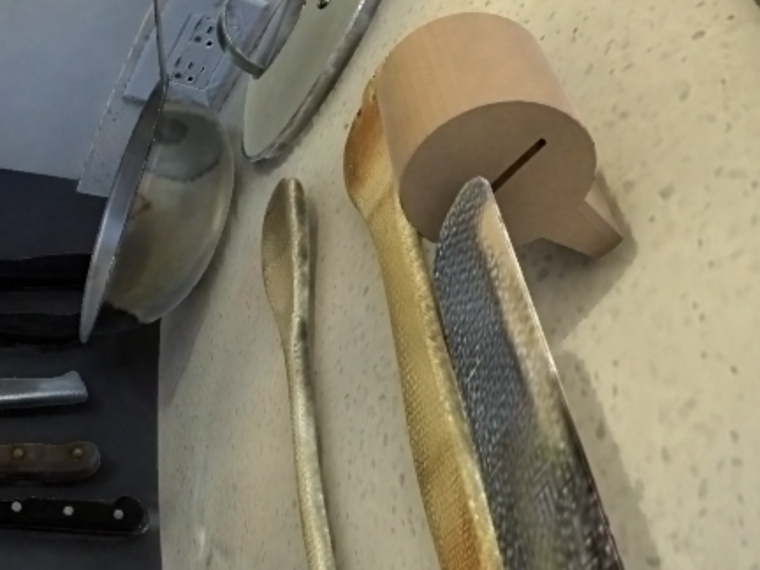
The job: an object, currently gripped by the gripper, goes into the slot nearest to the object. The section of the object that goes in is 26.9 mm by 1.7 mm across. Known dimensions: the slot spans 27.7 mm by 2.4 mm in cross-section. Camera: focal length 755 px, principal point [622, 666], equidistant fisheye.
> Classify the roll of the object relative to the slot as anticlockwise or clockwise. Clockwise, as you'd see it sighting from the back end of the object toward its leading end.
Anticlockwise
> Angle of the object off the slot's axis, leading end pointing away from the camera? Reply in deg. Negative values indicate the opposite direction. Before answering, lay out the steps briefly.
Leading end at [452, 208]
50 mm back along its center line: [495, 359]
If it were straight, that would be at [504, 378]
The difference has a component of 19.4 px nearer to the camera
At about 3.44 px/mm, that's 19.4 / 3.44 = 5.6 mm
Its back end leans asin(5.6 / 50) = 6° that way, so its leading end points further from the camera
So: 6
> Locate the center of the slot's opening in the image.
[500, 181]
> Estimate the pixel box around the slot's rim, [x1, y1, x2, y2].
[457, 138, 544, 223]
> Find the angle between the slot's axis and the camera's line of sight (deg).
39°
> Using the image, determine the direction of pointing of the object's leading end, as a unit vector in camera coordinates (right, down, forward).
[-0.29, -0.90, 0.34]
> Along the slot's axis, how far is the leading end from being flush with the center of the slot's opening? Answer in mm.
3.4 mm
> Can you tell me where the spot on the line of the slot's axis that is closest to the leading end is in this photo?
[503, 190]
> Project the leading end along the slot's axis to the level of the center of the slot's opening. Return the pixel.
[449, 199]
